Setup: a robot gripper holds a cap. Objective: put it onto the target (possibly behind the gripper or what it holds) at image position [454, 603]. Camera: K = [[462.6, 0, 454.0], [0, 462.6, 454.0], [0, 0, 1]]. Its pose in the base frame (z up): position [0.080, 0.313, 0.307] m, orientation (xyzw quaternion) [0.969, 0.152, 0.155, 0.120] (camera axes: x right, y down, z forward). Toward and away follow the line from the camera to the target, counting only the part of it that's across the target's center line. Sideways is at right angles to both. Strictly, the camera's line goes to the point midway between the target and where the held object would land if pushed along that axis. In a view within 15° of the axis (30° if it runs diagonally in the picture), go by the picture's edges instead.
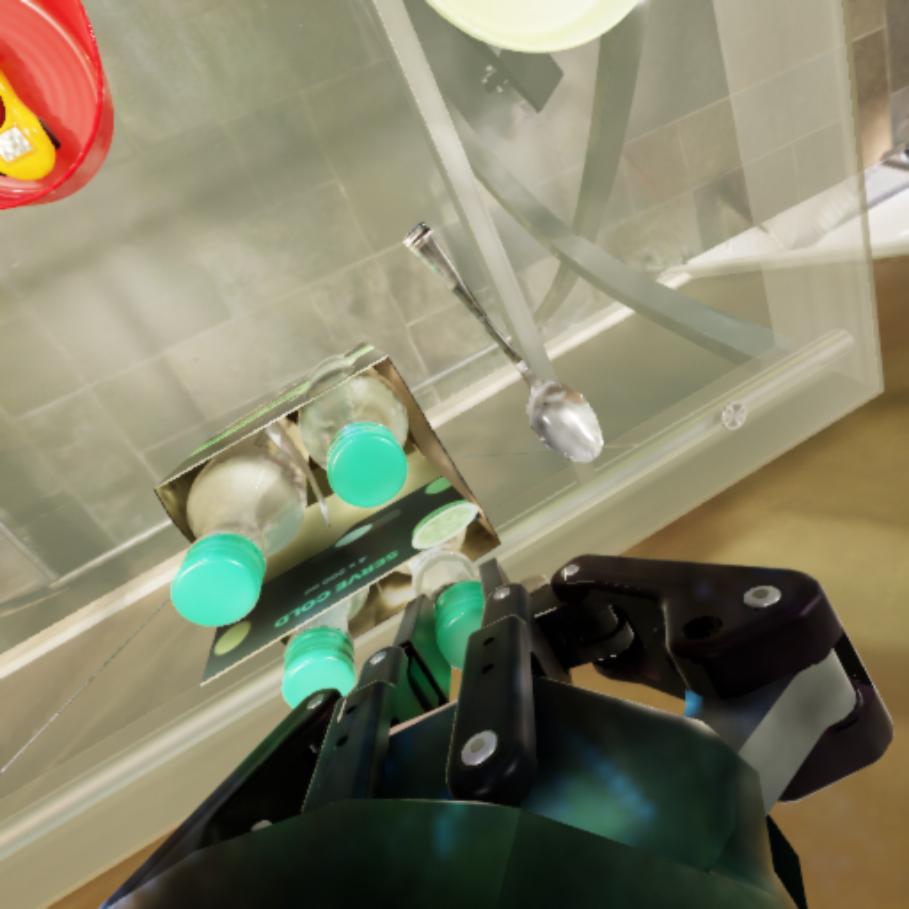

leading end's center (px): (468, 611)
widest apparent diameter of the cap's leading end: 71 px
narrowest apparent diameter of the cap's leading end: 60 px
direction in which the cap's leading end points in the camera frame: [-0.09, -0.28, 0.96]
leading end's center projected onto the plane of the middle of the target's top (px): (464, 602)
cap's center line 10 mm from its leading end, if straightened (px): (477, 628)

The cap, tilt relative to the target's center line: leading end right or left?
right

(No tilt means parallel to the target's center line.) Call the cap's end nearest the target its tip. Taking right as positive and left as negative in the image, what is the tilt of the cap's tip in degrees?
9°

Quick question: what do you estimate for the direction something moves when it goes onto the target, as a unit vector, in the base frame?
[0.00, 0.00, -1.00]

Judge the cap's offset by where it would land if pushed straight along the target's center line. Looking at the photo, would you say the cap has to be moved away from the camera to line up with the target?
No

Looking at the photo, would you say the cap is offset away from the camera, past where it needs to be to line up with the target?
Yes

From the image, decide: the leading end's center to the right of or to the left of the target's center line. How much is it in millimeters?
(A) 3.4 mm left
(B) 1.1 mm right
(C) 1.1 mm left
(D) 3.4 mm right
D

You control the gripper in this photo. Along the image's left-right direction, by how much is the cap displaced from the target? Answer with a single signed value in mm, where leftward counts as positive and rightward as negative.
-3.4 mm

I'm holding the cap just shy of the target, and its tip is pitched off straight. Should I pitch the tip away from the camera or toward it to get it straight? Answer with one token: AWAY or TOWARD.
TOWARD

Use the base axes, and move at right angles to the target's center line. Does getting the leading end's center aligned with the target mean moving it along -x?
yes
